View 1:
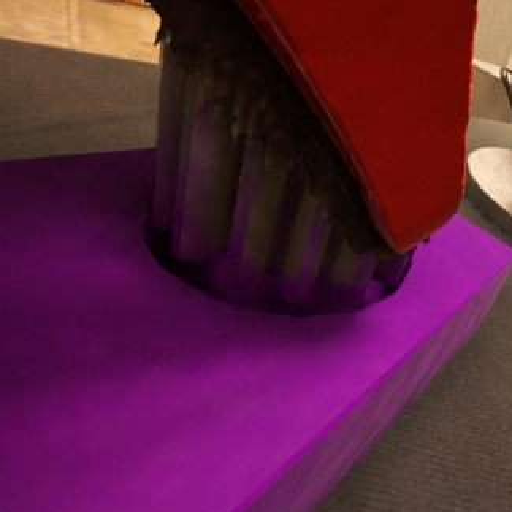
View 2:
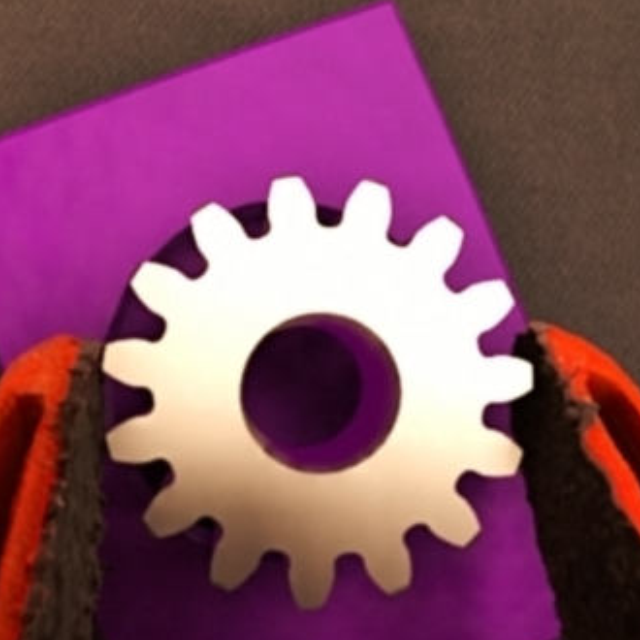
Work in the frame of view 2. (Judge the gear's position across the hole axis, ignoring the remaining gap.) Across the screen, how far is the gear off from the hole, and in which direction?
2.1 mm to the right
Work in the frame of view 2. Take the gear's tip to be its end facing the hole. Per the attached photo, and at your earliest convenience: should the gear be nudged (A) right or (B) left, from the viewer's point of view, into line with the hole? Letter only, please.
B
